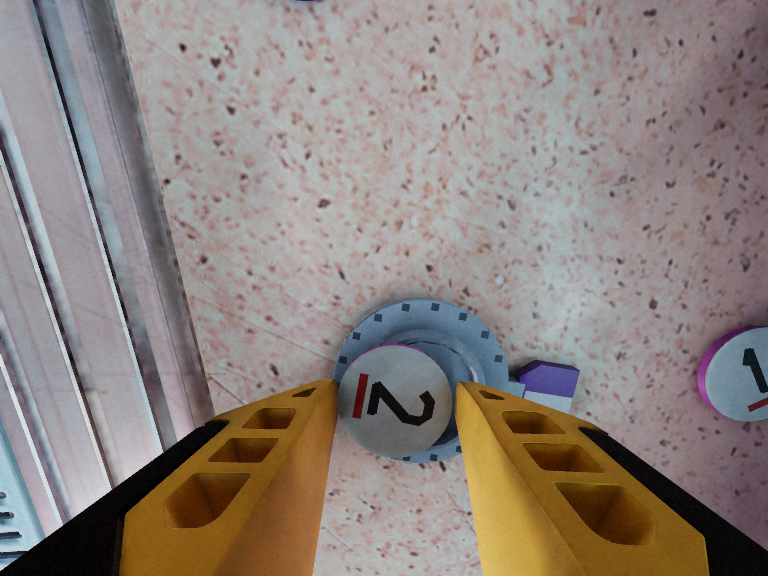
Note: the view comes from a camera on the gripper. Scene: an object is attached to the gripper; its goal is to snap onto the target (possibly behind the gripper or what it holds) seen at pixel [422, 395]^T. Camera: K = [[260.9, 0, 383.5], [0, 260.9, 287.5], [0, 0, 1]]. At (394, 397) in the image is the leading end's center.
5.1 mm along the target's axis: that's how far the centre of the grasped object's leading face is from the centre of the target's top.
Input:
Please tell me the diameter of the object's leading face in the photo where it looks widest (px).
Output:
111 px
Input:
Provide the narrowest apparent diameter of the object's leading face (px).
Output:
107 px
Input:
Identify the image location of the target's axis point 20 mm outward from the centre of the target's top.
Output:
(430, 432)
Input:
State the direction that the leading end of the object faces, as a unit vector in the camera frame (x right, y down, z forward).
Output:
[0.03, -0.05, 1.00]
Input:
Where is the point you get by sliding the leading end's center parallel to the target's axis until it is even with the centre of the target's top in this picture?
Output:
(394, 390)
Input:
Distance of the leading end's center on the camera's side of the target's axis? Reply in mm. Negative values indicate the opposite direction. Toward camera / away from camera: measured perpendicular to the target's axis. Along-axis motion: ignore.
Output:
3.6
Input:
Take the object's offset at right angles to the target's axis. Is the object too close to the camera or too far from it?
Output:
Too close
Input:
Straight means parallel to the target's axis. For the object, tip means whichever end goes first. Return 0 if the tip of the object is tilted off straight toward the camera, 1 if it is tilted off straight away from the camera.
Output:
1
